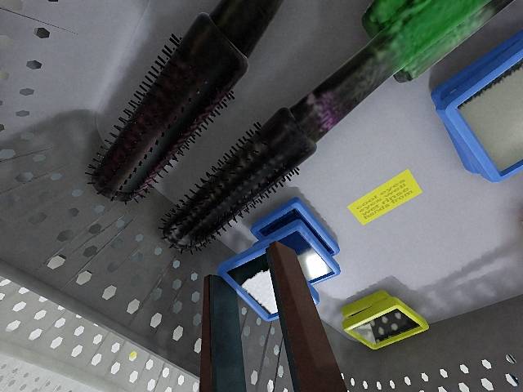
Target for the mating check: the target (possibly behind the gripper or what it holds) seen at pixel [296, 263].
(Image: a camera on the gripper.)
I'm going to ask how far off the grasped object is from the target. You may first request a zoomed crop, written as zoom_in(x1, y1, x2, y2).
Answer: zoom_in(170, 120, 420, 370)
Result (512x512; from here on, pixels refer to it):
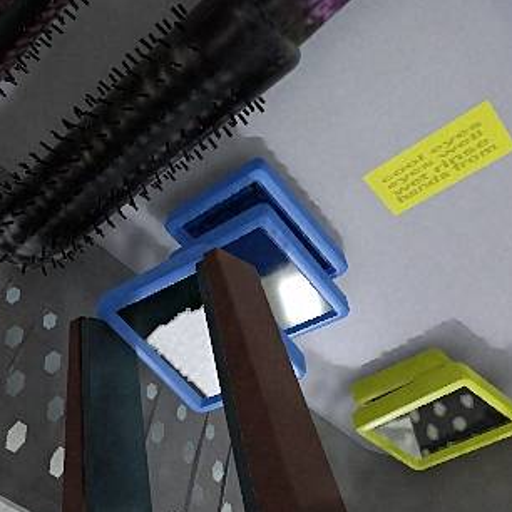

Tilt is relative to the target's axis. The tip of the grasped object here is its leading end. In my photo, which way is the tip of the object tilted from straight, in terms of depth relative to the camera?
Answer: Away from the camera

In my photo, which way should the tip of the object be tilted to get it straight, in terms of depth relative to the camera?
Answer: Toward the camera

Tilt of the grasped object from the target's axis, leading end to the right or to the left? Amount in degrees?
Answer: 2° right

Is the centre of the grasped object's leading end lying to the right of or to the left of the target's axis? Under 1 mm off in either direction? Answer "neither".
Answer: Left

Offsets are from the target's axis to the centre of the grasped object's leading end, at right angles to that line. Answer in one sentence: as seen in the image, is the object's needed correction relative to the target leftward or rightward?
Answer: Its needed correction is rightward.

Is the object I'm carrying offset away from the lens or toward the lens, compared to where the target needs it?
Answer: It's offset toward the lens.

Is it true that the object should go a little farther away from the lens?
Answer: Yes

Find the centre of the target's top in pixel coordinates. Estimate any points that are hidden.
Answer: (258, 292)

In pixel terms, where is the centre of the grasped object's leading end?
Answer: (202, 325)

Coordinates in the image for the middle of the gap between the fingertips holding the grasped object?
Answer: (161, 298)

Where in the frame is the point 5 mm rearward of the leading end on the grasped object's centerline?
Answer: (201, 339)

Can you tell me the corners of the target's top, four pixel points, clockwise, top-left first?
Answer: (162, 267), (266, 212), (352, 317), (251, 357)

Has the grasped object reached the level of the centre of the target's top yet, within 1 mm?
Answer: No

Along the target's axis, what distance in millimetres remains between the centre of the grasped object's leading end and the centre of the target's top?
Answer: 16.7 mm

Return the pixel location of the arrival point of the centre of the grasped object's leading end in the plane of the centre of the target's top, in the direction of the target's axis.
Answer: (206, 285)

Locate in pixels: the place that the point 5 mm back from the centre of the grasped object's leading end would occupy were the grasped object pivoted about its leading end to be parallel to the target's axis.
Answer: (201, 339)
